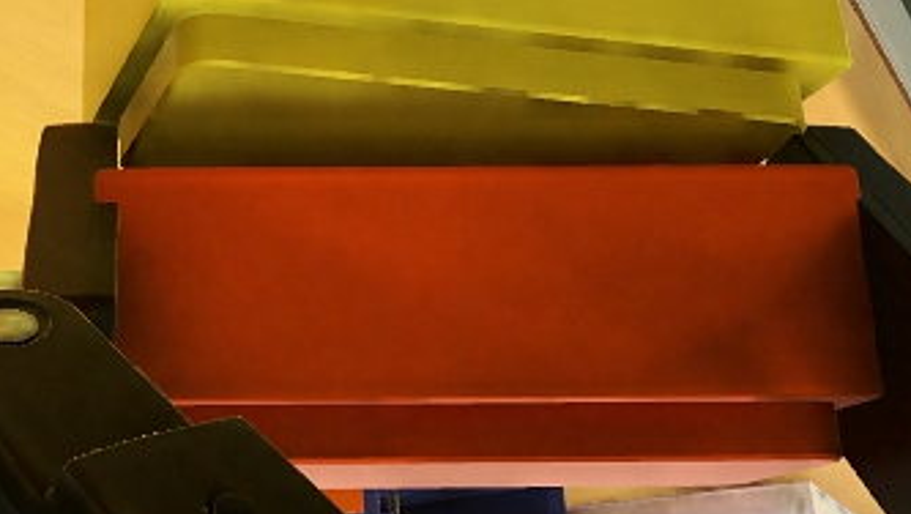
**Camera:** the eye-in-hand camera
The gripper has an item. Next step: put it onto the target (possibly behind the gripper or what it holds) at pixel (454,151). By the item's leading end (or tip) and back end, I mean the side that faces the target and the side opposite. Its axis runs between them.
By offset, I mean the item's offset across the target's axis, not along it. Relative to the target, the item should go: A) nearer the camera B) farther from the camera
A
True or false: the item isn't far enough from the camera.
False
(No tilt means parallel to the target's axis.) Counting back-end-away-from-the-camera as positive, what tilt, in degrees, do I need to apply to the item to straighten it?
-7 degrees
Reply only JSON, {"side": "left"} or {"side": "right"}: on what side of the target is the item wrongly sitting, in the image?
{"side": "left"}
